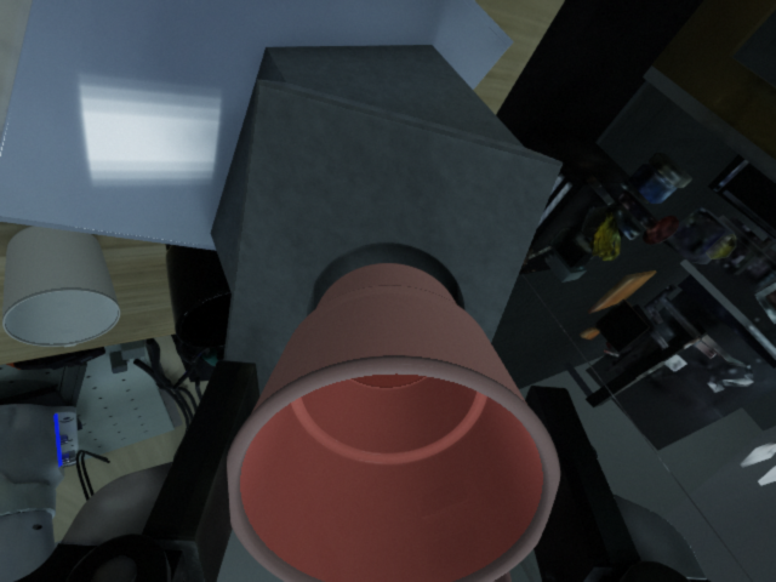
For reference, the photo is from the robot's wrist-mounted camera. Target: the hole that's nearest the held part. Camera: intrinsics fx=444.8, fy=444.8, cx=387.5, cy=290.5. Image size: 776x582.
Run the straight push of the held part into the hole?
Not yet. Shift the held part 3 mm towards the camera. Then guide it straight in.

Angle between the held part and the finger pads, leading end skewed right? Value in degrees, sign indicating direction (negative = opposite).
0

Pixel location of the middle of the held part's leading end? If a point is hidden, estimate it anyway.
(387, 329)

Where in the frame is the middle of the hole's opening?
(385, 318)

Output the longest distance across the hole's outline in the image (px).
158

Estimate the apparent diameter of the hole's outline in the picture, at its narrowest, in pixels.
140

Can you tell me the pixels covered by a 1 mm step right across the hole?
3.1

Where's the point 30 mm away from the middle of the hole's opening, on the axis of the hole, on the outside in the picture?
(386, 371)

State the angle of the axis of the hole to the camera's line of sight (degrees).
28

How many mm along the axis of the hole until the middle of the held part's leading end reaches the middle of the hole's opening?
3 mm

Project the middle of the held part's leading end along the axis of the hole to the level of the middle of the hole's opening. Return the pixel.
(386, 325)

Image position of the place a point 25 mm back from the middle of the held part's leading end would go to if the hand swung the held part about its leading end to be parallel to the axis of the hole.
(387, 374)
